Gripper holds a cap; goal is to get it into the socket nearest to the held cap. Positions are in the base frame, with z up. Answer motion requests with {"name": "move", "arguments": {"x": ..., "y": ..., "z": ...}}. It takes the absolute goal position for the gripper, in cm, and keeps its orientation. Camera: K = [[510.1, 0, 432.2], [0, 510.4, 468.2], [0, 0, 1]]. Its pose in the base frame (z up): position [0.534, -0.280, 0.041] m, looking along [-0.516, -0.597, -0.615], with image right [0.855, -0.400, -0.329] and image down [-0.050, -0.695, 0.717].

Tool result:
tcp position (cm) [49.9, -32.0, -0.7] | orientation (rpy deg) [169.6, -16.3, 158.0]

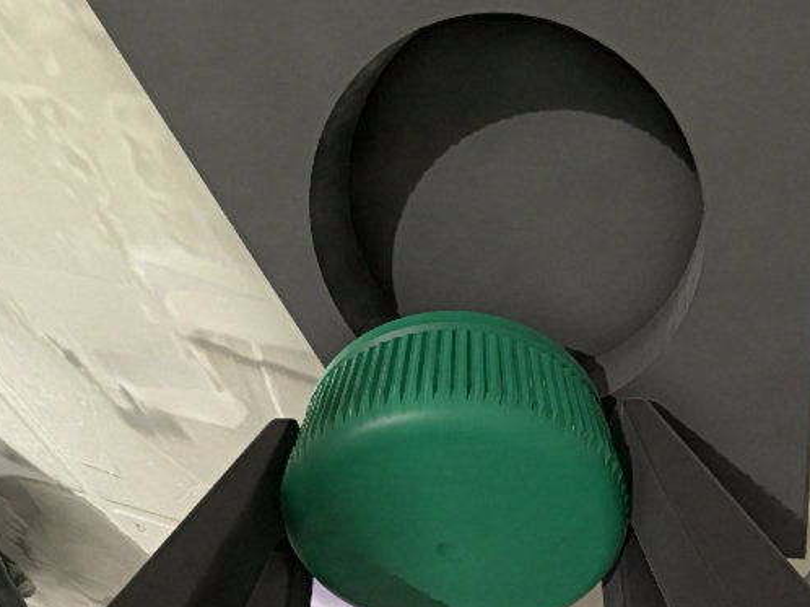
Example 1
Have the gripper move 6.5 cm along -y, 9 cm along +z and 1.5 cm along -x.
{"name": "move", "arguments": {"x": 48.4, "y": -38.5, "z": 8.3}}

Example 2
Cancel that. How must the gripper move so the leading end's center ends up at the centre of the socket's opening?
{"name": "move", "arguments": {"x": 51.0, "y": -29.8, "z": -1.5}}
